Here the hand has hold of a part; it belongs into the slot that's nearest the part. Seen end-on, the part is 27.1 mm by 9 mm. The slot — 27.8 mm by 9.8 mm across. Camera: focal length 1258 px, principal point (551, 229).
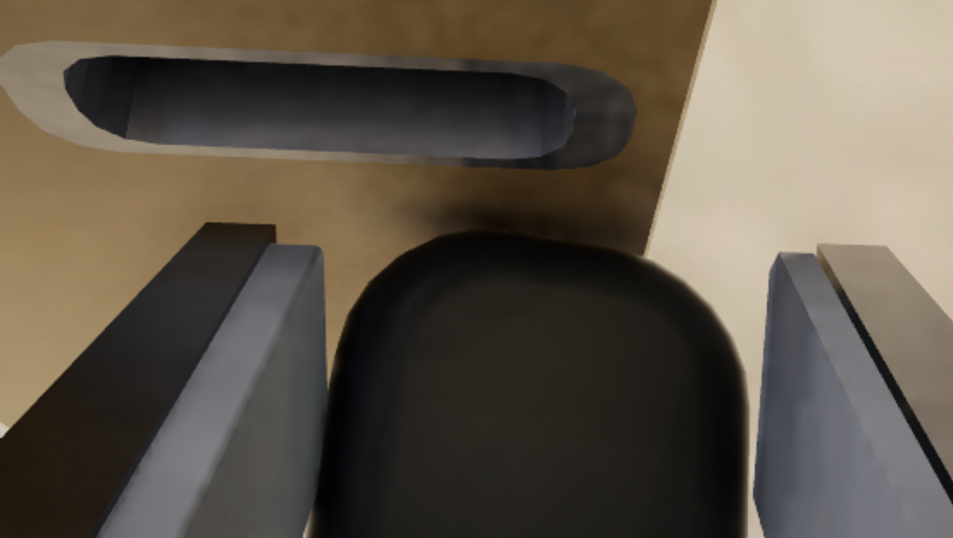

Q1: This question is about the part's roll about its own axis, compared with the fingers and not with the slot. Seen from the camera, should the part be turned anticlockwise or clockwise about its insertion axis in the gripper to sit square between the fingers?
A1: Anticlockwise
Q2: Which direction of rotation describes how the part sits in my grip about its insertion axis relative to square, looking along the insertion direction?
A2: Clockwise
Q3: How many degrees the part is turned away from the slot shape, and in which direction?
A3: 11° clockwise
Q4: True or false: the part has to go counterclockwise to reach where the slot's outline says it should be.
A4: True.
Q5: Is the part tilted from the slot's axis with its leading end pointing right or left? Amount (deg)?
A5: Right, 4°
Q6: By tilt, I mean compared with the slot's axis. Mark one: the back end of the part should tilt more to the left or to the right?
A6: right
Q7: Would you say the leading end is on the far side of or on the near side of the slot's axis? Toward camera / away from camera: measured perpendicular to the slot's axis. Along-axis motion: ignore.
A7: Far side
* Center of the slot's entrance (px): (324, 110)
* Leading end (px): (557, 249)
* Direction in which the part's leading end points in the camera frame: [0.09, -0.91, 0.42]
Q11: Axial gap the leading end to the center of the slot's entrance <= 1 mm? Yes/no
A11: Yes
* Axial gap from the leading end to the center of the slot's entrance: 0.6 mm
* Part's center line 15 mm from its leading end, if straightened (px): (550, 468)
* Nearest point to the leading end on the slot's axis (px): (322, 120)
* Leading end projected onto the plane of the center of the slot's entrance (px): (557, 240)
